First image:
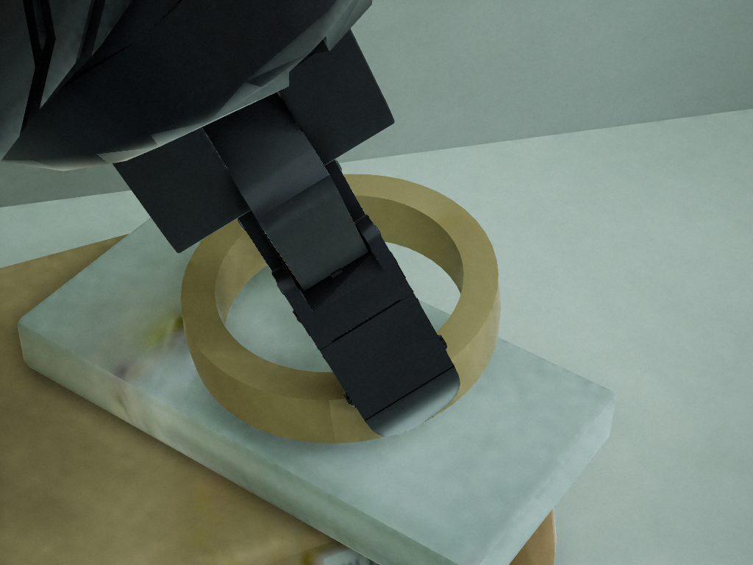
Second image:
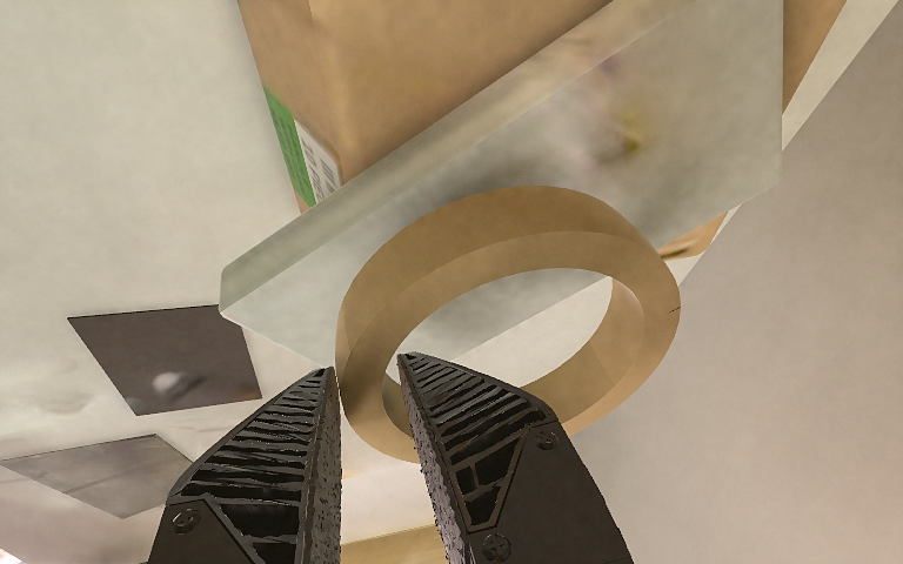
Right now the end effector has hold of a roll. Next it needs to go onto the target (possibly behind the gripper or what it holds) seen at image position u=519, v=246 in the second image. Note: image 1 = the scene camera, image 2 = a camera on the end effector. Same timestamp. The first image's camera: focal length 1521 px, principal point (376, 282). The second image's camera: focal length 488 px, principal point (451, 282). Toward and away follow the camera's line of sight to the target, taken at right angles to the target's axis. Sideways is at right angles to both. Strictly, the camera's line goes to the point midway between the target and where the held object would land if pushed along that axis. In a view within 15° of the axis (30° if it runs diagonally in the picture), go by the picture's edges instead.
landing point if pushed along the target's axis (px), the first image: (344, 381)
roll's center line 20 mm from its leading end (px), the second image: (517, 374)
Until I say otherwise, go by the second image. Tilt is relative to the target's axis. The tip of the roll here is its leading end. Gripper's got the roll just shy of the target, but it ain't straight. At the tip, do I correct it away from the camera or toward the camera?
Toward
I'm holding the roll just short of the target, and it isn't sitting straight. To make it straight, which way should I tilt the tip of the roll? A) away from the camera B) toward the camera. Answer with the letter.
B
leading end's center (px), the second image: (496, 322)
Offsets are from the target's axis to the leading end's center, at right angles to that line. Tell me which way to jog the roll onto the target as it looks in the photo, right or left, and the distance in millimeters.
Right, 17 millimeters
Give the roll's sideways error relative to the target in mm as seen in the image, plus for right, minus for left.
-17 mm
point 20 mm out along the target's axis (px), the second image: (540, 289)
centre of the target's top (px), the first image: (311, 354)
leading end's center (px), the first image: (344, 323)
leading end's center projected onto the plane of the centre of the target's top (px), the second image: (473, 264)
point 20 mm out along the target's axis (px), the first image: (310, 309)
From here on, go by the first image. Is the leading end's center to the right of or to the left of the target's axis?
right
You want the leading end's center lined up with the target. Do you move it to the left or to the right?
left
